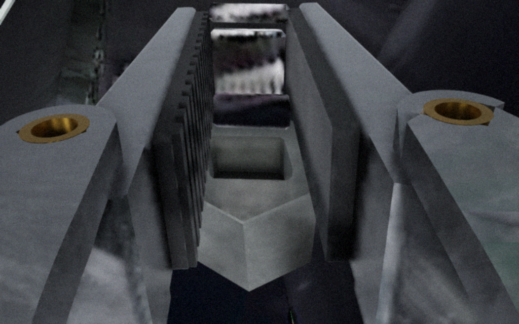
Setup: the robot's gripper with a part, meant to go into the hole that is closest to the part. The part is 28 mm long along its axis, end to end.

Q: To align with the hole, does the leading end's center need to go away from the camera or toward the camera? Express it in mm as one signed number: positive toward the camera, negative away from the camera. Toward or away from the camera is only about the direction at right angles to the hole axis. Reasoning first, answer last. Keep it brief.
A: Leading end at (249, 123), hole at (249, 156)
Gap along the axis ≈ 12.3 mm
Pushed straight in, it lands at (251, 157)
Its miss has a component of 0.4 px toward the camera
Scale that way ≈ 2.81 px/mm
Offset = 0.4 / 2.81 = 0.1 mm
=> -0.1
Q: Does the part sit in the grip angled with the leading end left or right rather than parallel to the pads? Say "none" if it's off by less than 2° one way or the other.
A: Left
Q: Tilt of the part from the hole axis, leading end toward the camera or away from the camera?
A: Toward
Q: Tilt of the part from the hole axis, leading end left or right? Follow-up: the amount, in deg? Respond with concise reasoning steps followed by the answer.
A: Leading end at (249, 123)
20 mm back along its center line: (250, 40)
If it were straight, that would be at (246, 55)
The difference has a component of 6.0 px right
At about 4.55 px/mm, that's 6.0 / 4.55 = 1.3 mm
Its rear end leans asin(1.3 / 20) = 4° that way, so its leading end points left
=> Left, 4°
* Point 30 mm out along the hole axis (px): (243, 64)
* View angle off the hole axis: 42°
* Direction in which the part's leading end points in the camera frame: [-0.02, 0.91, 0.42]
